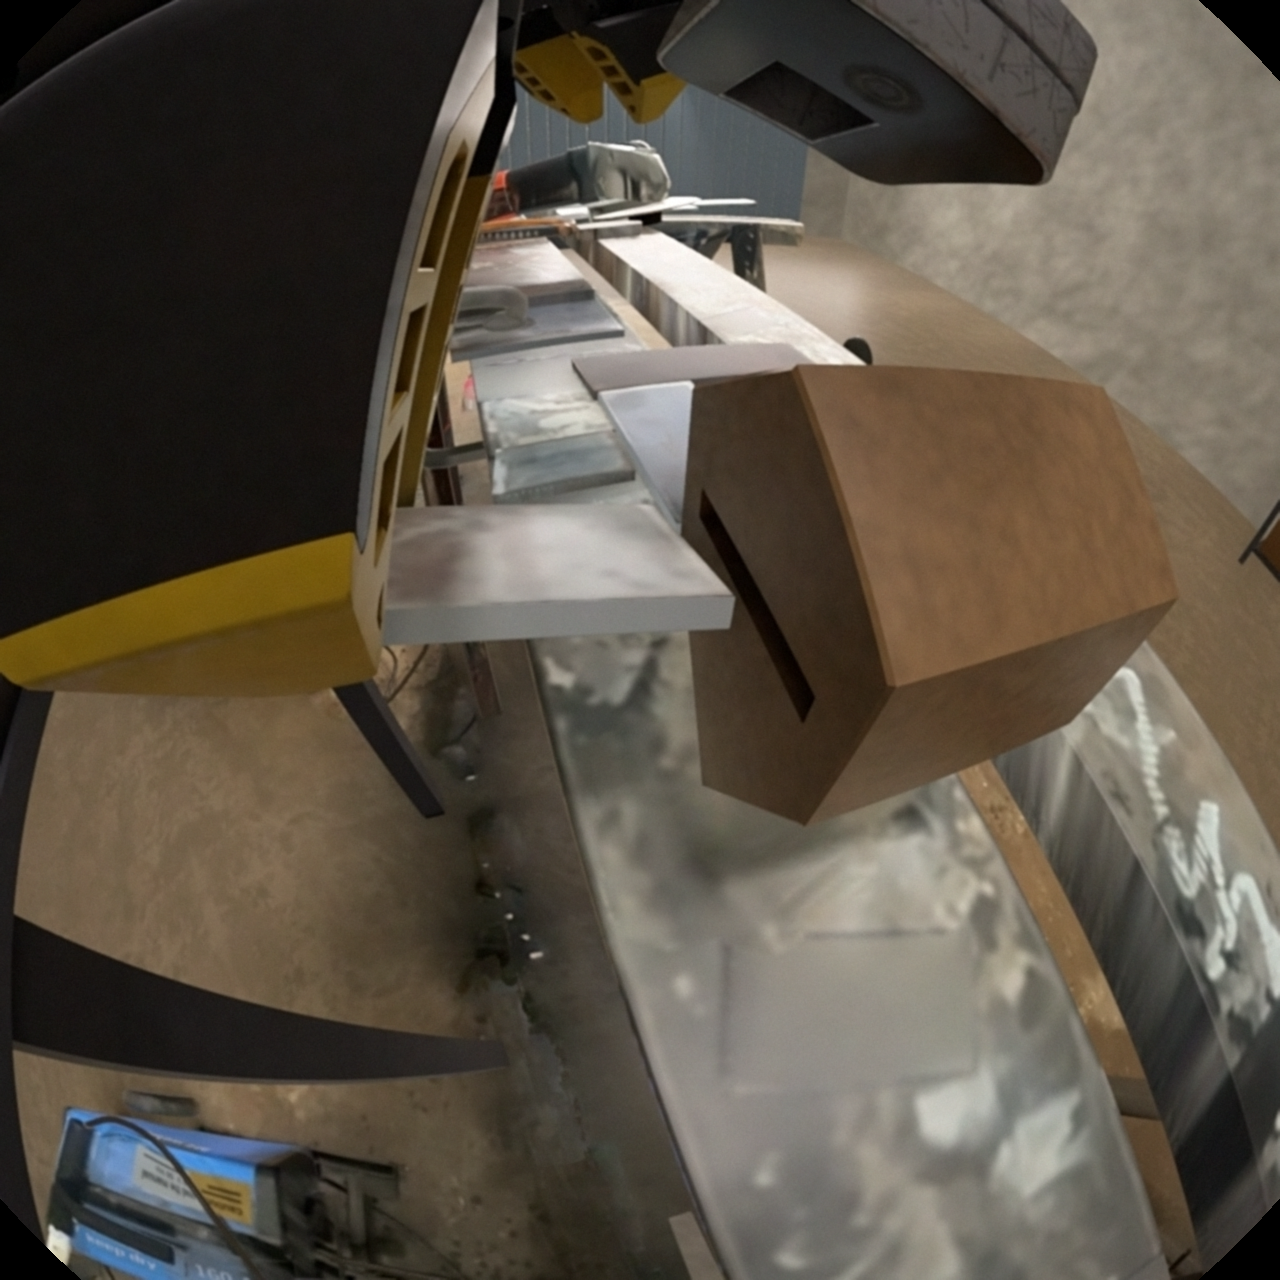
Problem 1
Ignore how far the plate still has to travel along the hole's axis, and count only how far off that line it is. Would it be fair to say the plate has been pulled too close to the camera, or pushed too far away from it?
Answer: pushed

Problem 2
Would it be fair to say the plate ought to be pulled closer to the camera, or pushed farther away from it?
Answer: pulled

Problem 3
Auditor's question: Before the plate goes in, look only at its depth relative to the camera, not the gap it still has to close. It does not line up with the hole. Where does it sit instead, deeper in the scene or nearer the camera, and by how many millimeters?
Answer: Deeper in the scene, 11.6 mm

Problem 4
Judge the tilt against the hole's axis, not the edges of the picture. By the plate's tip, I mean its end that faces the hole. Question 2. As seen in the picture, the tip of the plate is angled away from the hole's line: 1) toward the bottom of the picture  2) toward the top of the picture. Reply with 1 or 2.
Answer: 1

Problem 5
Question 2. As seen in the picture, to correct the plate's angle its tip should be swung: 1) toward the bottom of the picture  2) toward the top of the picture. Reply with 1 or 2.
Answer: 2

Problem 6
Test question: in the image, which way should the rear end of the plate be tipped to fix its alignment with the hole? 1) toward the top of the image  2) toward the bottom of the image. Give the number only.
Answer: 2

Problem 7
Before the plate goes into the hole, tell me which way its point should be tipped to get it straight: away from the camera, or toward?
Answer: Toward

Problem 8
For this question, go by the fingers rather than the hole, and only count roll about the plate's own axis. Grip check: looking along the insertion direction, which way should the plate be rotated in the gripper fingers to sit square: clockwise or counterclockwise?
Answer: Clockwise

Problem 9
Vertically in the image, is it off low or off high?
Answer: High

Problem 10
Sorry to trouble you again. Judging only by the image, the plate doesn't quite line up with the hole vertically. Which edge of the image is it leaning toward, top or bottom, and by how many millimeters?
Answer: Top, 6.6 mm

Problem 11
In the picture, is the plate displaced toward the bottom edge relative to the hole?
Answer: No

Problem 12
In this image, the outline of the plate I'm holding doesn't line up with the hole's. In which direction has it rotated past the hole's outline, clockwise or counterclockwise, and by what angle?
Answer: Counterclockwise, 20°.

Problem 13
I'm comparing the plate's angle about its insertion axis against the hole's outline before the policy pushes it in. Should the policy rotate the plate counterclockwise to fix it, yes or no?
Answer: No.
